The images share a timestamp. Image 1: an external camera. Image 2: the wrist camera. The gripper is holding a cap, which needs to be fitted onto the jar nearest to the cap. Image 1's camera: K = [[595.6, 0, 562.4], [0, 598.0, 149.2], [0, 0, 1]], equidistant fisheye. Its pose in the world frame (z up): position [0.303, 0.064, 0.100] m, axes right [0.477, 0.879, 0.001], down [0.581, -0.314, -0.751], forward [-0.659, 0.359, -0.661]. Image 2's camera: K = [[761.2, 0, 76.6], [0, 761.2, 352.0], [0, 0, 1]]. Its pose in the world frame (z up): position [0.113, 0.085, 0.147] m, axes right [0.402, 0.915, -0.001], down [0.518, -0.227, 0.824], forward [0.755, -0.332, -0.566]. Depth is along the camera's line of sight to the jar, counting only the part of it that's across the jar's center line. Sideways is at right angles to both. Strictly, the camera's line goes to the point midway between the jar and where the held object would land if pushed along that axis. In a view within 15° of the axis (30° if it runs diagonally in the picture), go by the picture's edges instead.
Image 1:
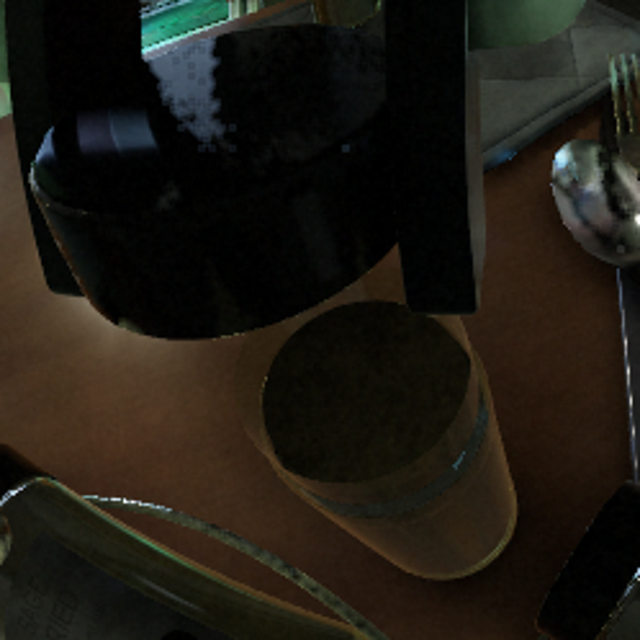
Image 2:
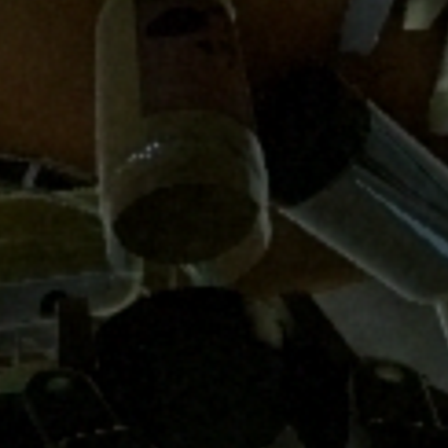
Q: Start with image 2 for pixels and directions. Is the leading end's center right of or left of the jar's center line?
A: Left
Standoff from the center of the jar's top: 45.0 mm
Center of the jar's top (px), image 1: (362, 389)
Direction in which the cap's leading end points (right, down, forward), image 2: [-0.02, -0.71, 0.70]
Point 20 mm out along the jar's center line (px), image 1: (325, 327)
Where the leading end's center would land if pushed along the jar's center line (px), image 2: (171, 213)
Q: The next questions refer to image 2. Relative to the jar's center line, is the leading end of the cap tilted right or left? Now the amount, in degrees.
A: Left, 3°
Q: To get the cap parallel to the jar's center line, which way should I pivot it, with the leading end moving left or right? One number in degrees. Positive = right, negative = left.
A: 3
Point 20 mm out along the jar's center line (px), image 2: (191, 277)
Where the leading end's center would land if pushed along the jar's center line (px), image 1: (344, 382)
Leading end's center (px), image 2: (186, 362)
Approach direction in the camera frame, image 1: [0.00, 0.75, 0.66]
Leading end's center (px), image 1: (242, 200)
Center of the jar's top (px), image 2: (184, 216)
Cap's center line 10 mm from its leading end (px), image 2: (192, 397)
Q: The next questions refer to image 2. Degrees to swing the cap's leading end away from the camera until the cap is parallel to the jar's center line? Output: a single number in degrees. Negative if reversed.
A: -10
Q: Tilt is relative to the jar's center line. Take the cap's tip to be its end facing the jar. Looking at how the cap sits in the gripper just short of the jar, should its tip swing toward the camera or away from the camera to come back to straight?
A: Its tip should swing 10° toward the camera.
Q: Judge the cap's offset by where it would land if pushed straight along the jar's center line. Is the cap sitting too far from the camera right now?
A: No
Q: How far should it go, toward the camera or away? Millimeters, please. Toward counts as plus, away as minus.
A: -1.9 mm
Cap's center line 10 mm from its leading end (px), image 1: (219, 124)
